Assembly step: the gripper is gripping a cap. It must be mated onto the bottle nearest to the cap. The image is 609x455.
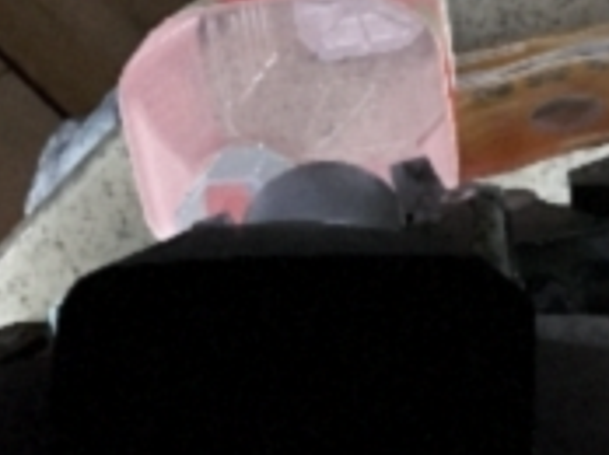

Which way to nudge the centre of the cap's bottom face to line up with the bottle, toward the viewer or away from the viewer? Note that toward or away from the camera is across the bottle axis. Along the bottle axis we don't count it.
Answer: away

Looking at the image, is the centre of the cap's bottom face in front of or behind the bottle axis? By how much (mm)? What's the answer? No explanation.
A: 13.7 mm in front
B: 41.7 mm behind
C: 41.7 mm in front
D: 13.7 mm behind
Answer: A

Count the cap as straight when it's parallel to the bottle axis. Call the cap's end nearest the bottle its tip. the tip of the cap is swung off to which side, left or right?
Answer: left

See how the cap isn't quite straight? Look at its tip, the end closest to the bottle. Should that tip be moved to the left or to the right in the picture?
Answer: Right

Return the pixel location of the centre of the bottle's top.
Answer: (235, 234)

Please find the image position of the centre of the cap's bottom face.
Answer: (325, 243)

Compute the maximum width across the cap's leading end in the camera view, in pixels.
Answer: 176

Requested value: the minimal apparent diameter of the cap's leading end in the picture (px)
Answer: 159

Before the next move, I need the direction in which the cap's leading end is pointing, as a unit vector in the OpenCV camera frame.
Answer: [0.01, -0.34, 0.94]

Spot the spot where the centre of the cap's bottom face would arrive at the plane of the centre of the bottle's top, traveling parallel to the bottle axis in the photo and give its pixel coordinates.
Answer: (334, 209)

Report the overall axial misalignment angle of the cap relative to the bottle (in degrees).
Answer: 9
